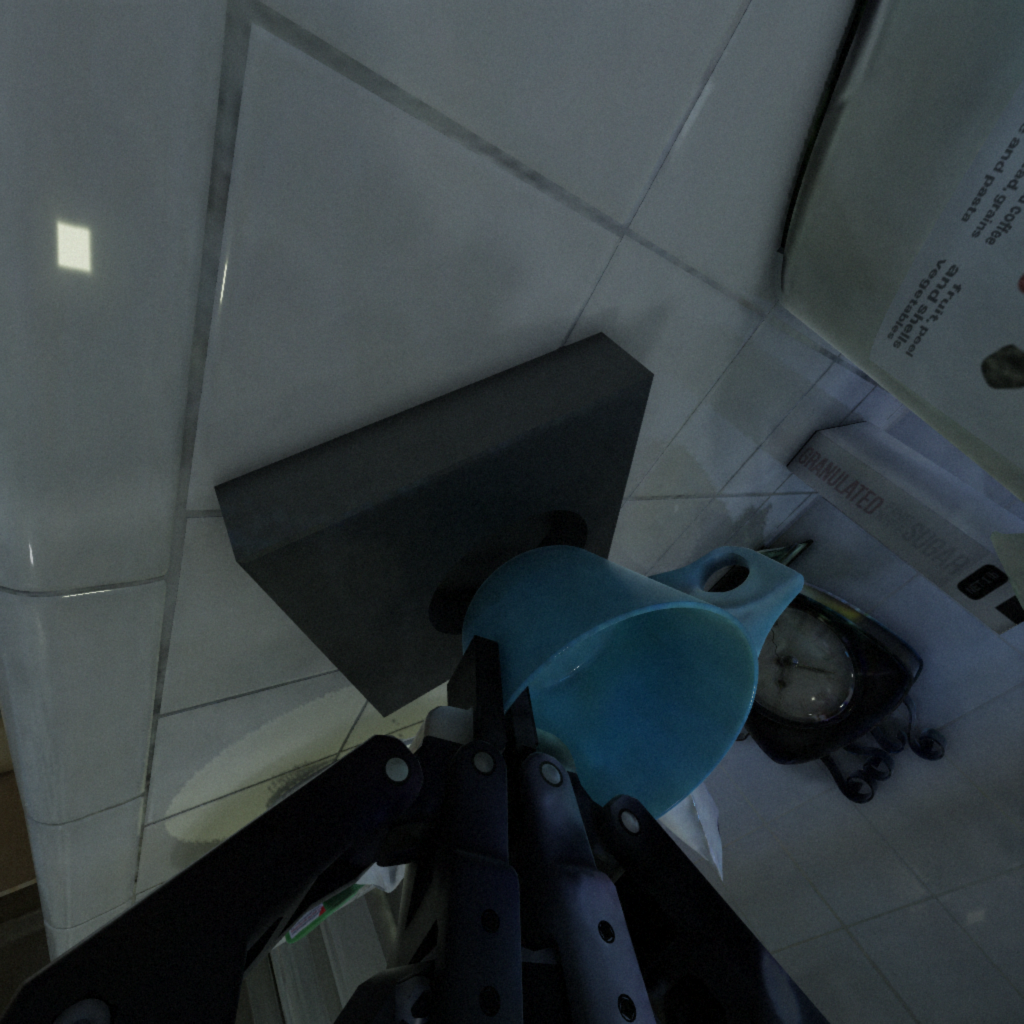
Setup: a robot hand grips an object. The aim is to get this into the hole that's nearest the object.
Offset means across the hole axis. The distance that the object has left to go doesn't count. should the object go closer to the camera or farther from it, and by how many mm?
closer to the camera, 4.2 mm
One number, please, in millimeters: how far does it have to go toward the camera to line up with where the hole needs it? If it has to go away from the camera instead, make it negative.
+4.2 mm
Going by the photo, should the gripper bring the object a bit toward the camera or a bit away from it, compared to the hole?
A bit toward the camera, 4.2 mm.
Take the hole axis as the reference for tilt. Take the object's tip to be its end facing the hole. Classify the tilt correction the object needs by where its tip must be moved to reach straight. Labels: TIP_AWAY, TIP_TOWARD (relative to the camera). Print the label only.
TIP_TOWARD
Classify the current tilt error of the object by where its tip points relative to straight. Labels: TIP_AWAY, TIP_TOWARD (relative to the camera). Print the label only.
TIP_AWAY
